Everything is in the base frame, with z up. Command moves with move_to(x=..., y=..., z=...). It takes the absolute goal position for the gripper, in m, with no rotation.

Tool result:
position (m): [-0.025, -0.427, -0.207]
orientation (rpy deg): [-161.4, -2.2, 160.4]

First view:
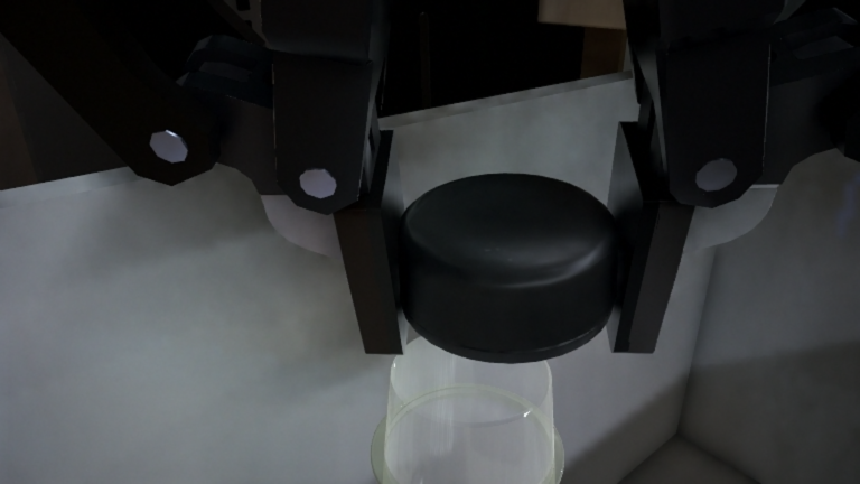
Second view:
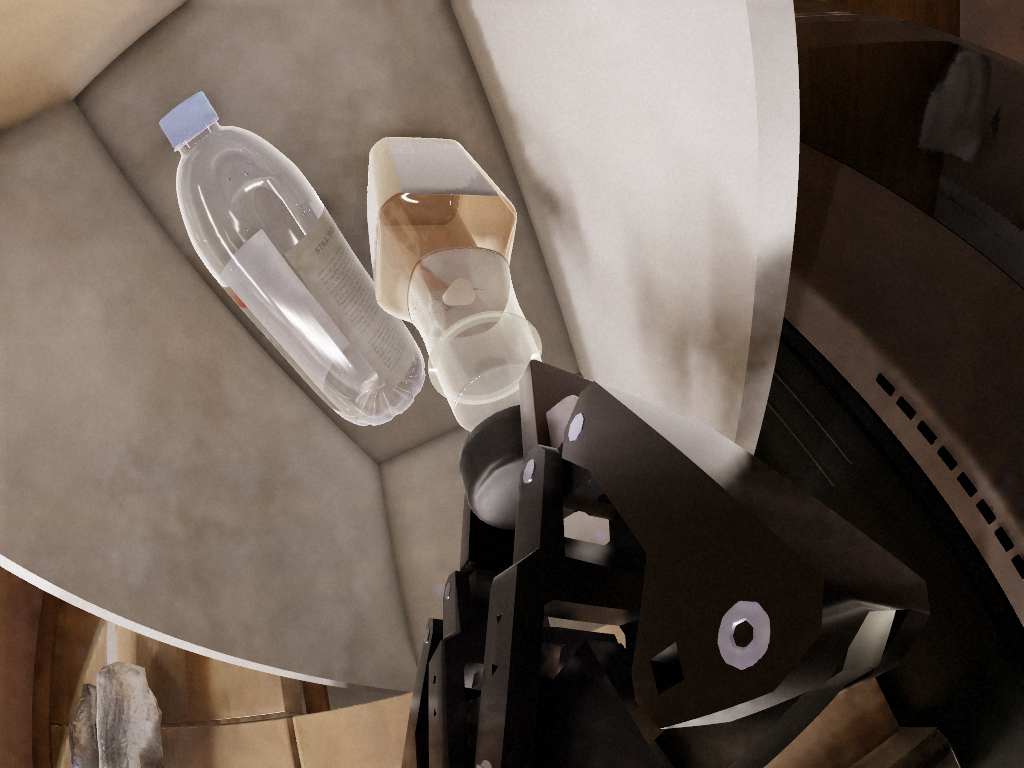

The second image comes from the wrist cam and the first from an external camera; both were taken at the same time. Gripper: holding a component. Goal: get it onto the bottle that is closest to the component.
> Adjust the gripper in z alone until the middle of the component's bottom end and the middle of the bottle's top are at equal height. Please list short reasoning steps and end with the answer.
Now at [-0.025, -0.427, -0.207]
Move by [0.000, 0.000, -0.014]
x: -0.025 + 0.000 = -0.025
y: -0.427 + 0.000 = -0.427
z: -0.207 - 0.014 = -0.221
Answer: move_to(x=-0.025, y=-0.427, z=-0.221)
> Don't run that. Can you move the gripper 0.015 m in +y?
move_to(x=-0.025, y=-0.412, z=-0.207)
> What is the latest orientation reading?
[-161.4, -2.2, 160.4]
